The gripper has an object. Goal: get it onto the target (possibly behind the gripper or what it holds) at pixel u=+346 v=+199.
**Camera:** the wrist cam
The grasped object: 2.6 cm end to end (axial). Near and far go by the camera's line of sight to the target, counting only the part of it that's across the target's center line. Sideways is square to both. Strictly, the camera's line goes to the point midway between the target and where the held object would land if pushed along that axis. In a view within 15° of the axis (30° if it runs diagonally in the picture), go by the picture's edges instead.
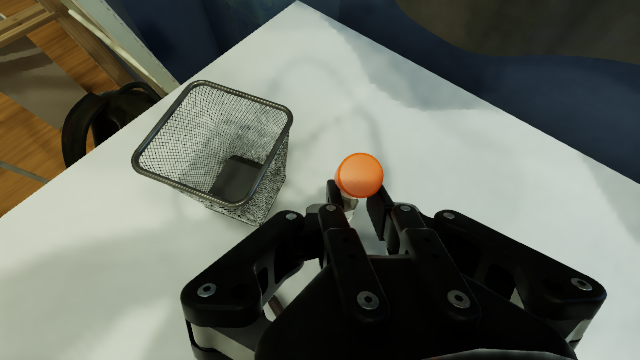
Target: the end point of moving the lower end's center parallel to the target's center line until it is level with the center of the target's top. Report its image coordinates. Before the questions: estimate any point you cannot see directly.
(346, 200)
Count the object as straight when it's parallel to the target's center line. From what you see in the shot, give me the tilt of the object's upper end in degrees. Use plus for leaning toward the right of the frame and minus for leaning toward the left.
7°
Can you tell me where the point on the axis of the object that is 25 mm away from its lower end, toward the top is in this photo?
(360, 175)
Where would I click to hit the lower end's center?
(353, 179)
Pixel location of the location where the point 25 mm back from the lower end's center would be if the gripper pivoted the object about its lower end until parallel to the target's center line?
(360, 160)
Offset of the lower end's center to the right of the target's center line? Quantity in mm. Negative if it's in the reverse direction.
0.2
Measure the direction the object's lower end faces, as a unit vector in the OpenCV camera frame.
[-0.03, 0.08, 1.00]
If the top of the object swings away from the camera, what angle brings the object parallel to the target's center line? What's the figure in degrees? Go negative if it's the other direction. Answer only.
18
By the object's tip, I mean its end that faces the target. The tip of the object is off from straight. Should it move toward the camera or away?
toward
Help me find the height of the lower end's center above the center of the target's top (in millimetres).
38.1 mm
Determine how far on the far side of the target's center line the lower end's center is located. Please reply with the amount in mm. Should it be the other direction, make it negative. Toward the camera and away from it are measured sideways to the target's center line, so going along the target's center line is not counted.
-0.2
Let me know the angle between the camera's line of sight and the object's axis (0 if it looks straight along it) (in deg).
10 degrees
